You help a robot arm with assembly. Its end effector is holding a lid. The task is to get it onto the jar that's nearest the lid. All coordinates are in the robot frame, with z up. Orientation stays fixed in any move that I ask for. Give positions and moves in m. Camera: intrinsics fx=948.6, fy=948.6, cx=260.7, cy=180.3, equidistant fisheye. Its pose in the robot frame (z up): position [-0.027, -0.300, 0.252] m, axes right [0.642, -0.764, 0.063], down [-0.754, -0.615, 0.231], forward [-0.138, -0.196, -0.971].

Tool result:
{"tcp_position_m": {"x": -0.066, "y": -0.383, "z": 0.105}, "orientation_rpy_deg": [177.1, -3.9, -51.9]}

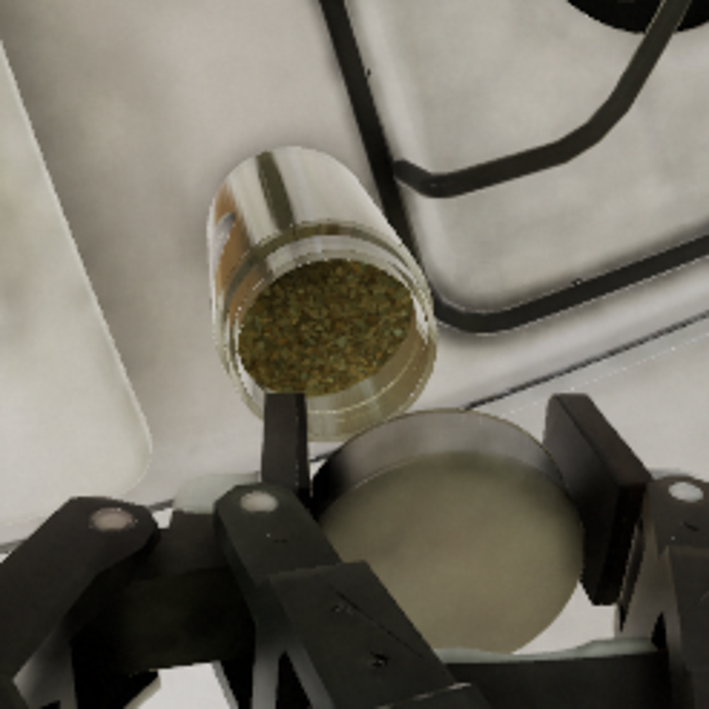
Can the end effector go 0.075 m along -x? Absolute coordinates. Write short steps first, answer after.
Now at {"x": -0.066, "y": -0.383, "z": 0.105}
Move by {"x": -0.075, "y": 0.000, "z": 0.000}
x: -0.066 - 0.075 = -0.141
y: -0.383 + 0.000 = -0.383
z: 0.105 + 0.000 = 0.105
So: {"x": -0.141, "y": -0.383, "z": 0.105}
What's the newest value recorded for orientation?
[177.1, -3.9, -51.9]
